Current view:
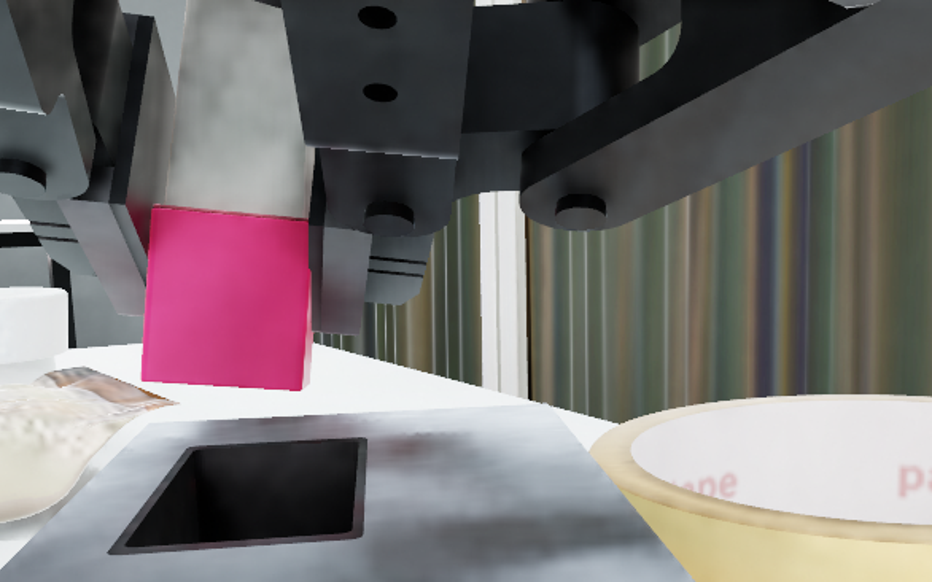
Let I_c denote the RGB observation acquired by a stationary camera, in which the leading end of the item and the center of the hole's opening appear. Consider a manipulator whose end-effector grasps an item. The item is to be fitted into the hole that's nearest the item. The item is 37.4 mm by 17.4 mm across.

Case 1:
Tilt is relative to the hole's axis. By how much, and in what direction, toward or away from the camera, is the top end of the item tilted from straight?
7.6° away from the camera

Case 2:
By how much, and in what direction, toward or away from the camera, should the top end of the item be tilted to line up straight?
7.6° toward the camera

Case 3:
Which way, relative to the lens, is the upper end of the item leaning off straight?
Away from the lens

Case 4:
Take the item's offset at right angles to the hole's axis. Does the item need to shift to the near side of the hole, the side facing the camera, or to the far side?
near

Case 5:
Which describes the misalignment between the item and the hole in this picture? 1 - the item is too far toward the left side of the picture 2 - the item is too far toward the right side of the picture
1

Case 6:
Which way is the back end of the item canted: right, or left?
It's canted right.
